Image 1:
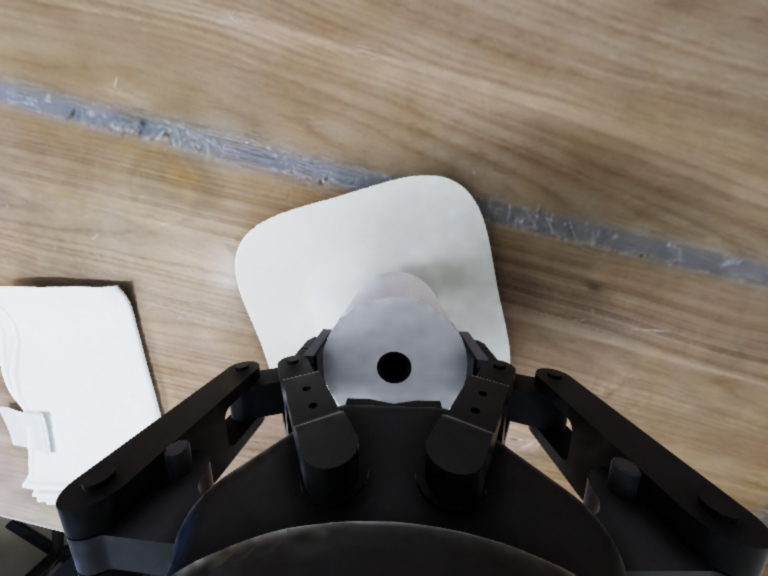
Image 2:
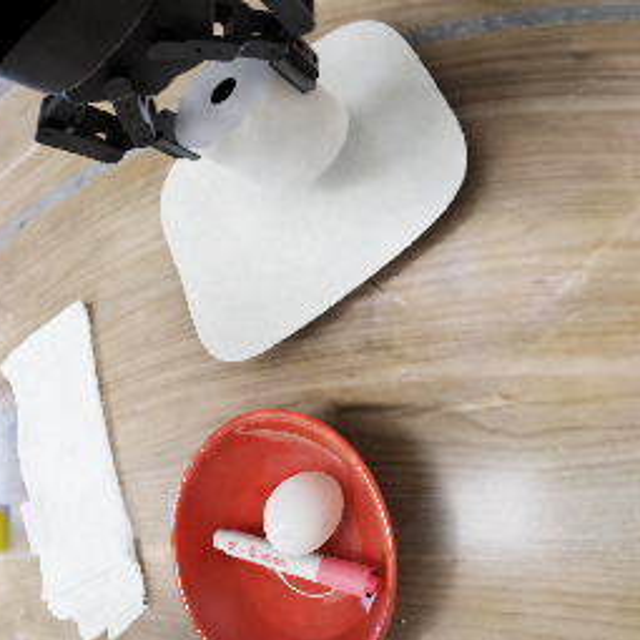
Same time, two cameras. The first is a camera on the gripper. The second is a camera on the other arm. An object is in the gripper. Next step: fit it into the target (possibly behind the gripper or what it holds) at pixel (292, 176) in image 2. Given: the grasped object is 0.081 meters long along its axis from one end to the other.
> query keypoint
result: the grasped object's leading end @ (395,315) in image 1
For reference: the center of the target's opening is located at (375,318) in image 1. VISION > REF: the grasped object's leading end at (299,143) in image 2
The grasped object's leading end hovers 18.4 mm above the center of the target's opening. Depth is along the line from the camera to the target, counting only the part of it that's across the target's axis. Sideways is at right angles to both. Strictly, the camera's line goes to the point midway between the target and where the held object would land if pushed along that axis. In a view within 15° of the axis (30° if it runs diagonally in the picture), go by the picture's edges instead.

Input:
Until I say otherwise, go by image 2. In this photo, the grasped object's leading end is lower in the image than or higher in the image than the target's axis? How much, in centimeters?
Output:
1.93 cm higher
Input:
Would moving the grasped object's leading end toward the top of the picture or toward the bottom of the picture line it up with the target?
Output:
Down
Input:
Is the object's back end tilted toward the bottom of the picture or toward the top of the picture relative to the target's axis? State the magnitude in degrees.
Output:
1 deg down
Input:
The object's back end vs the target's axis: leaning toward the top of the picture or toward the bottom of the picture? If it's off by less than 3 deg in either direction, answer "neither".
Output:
neither
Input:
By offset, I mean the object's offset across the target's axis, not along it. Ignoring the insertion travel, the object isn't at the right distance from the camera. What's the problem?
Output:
It's too close to the camera.
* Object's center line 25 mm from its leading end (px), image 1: (394,326)
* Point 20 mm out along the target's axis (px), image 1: (373,326)
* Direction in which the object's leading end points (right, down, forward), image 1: [0.05, -0.21, 0.98]
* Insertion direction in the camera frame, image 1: [0.04, -0.18, 0.98]
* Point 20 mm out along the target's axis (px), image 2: (276,165)
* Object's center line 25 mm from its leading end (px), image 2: (278,128)
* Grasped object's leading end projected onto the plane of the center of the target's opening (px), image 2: (313,154)
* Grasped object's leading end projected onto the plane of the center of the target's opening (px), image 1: (394,309)
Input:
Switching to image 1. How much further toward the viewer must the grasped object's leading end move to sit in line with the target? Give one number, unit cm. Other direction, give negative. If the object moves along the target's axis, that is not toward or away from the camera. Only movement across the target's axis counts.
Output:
-1.10
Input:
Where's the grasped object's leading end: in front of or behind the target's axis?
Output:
In front
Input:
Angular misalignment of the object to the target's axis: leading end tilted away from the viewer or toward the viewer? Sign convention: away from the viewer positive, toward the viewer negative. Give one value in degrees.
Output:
-2
